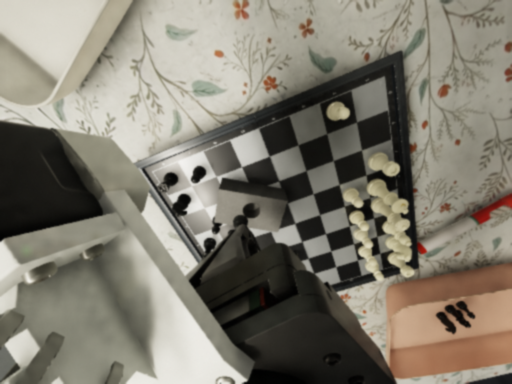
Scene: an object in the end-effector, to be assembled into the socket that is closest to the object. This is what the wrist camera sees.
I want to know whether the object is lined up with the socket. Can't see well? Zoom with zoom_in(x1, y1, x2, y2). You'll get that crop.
zoom_in(190, 160, 290, 260)
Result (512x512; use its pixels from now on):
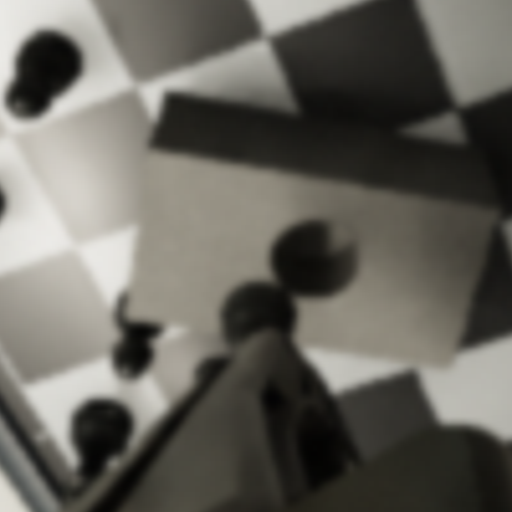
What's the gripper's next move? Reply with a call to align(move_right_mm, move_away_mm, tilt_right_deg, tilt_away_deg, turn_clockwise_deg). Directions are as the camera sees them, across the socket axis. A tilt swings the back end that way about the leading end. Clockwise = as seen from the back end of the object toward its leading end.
align(9.2, 3.4, 0, 1, 0)
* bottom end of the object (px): (259, 311)
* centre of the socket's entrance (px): (315, 260)
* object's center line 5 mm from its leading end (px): (258, 329)
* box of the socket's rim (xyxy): [269, 220, 360, 298]
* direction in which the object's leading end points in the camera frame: [-0.02, -0.43, 0.90]
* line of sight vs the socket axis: 31°
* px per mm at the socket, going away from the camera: 4.8
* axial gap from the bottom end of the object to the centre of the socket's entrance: 21.9 mm
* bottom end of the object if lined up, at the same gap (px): (315, 330)
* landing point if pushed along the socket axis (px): (264, 242)
